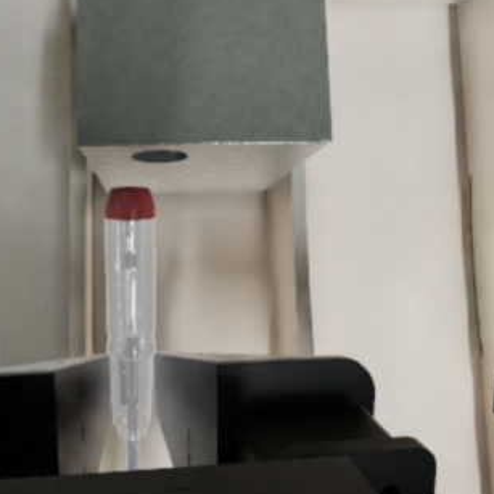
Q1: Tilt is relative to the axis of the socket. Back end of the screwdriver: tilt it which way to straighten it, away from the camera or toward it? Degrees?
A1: Toward the camera, 13°
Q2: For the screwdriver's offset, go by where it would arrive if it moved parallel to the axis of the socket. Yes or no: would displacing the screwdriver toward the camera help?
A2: Yes
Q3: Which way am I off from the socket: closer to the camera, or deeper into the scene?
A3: Deeper into the scene.
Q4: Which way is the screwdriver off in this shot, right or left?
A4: It's off to the left.
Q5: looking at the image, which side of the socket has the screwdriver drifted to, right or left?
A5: left
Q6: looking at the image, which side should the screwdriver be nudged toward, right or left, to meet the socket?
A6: right
